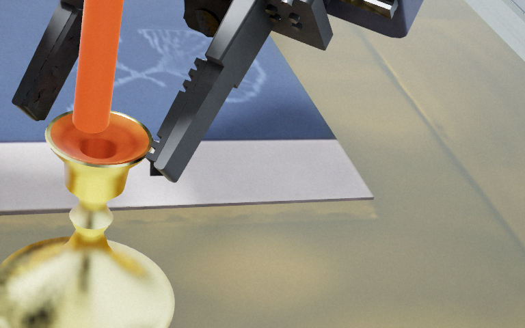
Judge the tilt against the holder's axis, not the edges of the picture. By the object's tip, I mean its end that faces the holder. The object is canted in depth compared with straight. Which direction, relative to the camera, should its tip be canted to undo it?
Toward the camera
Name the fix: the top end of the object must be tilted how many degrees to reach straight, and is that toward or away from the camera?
3 degrees away from the camera
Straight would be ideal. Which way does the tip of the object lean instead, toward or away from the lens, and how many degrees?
Away from the lens, 3°
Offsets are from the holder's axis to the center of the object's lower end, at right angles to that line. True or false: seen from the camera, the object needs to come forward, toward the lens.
False
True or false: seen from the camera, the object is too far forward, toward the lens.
True
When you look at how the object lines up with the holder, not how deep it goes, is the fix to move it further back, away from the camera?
Yes
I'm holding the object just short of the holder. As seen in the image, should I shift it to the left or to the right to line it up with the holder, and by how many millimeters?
To the right, 3.4 mm
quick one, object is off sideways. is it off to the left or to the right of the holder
to the left
